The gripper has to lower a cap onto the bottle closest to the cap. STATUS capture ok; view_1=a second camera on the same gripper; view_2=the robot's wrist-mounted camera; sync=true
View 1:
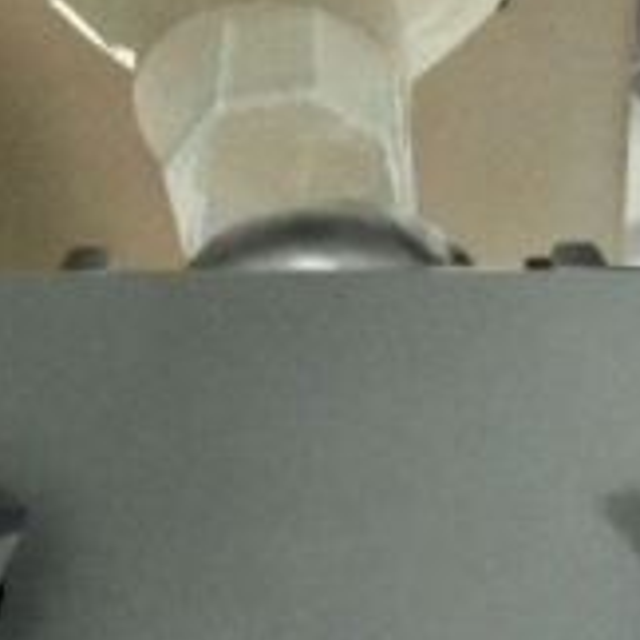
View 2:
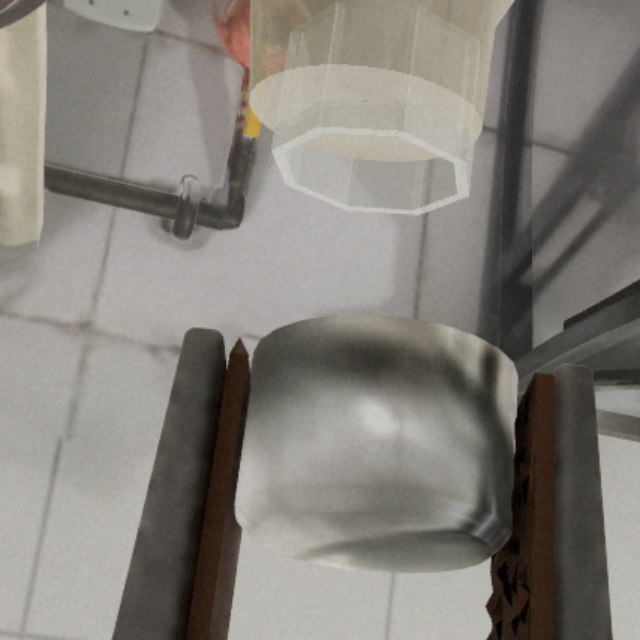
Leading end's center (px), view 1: (333, 365)
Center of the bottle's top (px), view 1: (290, 198)
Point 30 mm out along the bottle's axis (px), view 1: (283, 416)
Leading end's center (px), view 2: (384, 371)
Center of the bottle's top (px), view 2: (372, 175)
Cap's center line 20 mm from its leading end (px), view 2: (369, 544)
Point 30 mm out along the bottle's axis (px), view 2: (343, 417)
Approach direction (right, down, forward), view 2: [0.11, -0.94, 0.31]
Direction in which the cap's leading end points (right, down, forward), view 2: [0.09, -0.90, 0.42]
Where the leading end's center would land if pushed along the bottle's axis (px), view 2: (406, 178)
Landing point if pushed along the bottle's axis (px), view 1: (332, 196)

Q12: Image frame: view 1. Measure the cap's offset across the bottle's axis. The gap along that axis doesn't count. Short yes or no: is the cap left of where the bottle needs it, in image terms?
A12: No

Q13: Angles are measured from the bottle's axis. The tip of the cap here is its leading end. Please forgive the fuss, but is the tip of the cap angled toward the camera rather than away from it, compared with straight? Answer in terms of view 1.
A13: No

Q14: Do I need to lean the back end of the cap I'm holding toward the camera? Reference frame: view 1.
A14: No.

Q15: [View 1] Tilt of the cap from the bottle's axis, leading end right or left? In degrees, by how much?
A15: Left, 1°
